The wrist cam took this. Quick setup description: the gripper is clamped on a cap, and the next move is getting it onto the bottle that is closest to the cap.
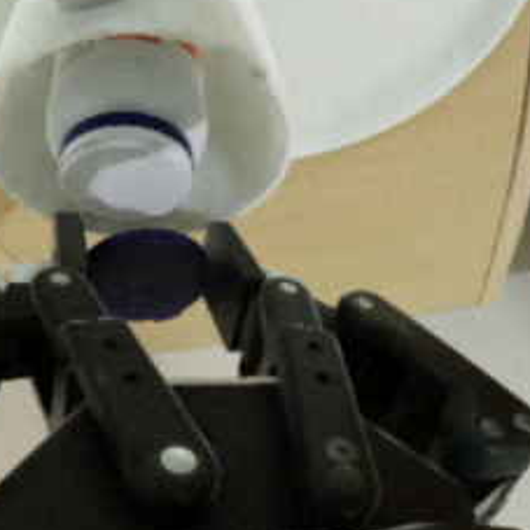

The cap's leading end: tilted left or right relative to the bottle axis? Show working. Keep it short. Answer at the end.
Leading end at [143, 274]
10 mm back along its center line: [146, 302]
If it were straight, that would be at [142, 305]
The difference has a component of 3.9 px right
At about 3.59 px/mm, that's 3.9 / 3.59 = 1.1 mm
Its back end leans asin(1.1 / 10) = 6° that way, so its leading end points left
Final answer: Left
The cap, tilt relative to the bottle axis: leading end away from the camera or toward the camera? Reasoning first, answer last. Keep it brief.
If it were straight, the cap would be seen about 62° from end-on
It's seen about 53° from end-on
Its back end leans 62 - 53 = 9° toward the camera, so its leading end points away from the camera
Final answer: Away
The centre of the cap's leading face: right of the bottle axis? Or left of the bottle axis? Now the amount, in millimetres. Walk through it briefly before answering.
Leading end at [143, 274], bottle at [124, 188]
Gap along the axis ≈ 17.6 mm
Pushed straight on, it lands at [144, 222]
Its miss has a component of 20.9 px right
Scale that way ≈ 3.44 px/mm
Offset = 20.9 / 3.44 = 6.1 mm
Final answer: Right, 6.1 mm
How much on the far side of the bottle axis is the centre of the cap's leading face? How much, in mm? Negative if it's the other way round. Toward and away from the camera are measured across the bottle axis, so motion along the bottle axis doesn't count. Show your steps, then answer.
Leading end at [143, 274], bottle at [124, 188]
Gap along the axis ≈ 17.6 mm
Pushed straight on, it lands at [144, 222]
Its miss has a component of 33.8 px away from the camera
Scale that way ≈ 1.97 px/mm
Offset = 33.8 / 1.97 = 17.2 mm
Final answer: +17.2
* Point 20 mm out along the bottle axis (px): [122, 250]
